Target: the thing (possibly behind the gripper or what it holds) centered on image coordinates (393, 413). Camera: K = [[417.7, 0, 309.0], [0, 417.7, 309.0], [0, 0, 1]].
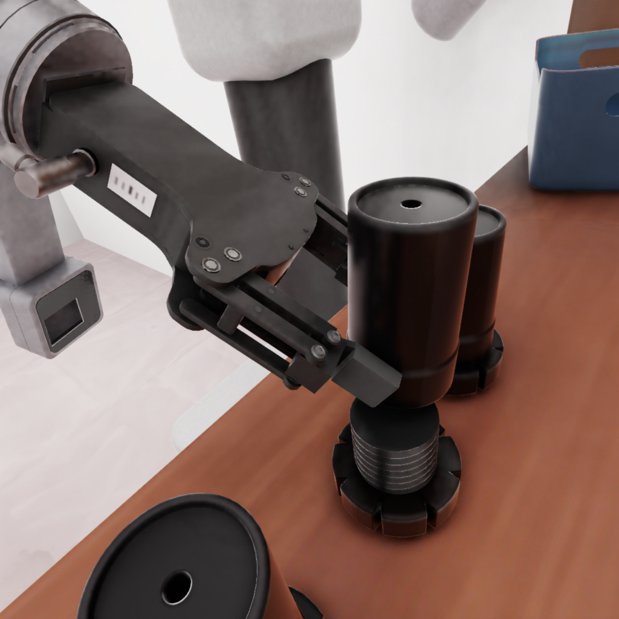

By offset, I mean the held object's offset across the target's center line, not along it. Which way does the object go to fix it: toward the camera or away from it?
Toward the camera, 17 mm.

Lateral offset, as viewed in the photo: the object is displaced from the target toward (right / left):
Right

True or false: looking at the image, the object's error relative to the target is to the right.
True

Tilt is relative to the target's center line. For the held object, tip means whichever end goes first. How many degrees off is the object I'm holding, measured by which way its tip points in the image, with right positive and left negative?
-3°
